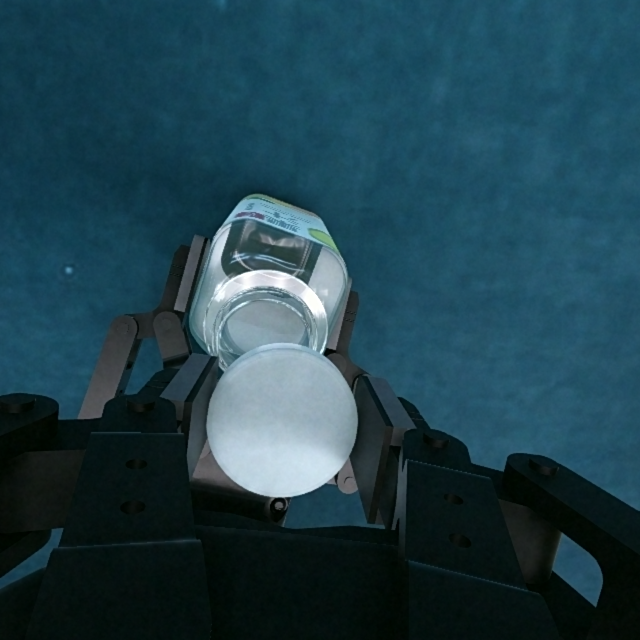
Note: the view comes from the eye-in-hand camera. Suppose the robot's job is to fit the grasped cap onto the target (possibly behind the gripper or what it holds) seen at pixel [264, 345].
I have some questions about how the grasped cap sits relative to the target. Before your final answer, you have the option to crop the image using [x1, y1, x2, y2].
[90, 260, 360, 530]
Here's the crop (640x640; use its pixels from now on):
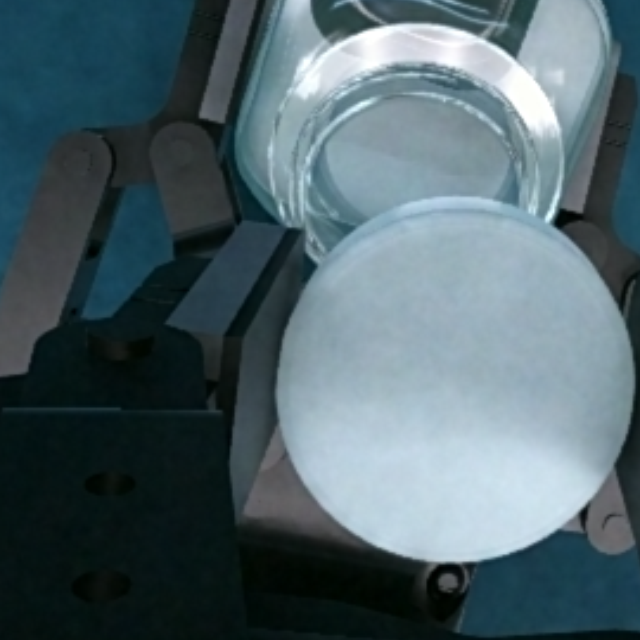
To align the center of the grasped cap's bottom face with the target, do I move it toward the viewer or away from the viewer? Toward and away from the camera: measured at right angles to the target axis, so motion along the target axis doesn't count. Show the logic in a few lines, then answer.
Leading end at (456, 363), target at (414, 201)
Gap along the axis ≈ 31.8 mm
Pushed straight on, it lands at (457, 250)
Its miss has a component of 46.6 px away from the viewer
Scale that way ≈ 6.58 px/mm
Offset = 46.6 / 6.58 = 7.1 mm
Answer: toward
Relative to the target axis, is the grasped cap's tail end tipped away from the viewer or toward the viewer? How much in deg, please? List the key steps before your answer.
If it were straight, the grasped cap would be seen about 30° from end-on
It's seen about 14° from end-on
Its tail end leans 30 - 14 = 16° toward the viewer, so its leading end points away from the viewer
Answer: toward, 16°
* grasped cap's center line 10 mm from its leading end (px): (457, 385)
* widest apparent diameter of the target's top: 235 px
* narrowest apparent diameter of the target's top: 213 px
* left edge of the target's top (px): (295, 196)
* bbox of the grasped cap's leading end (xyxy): [285, 196, 622, 527]
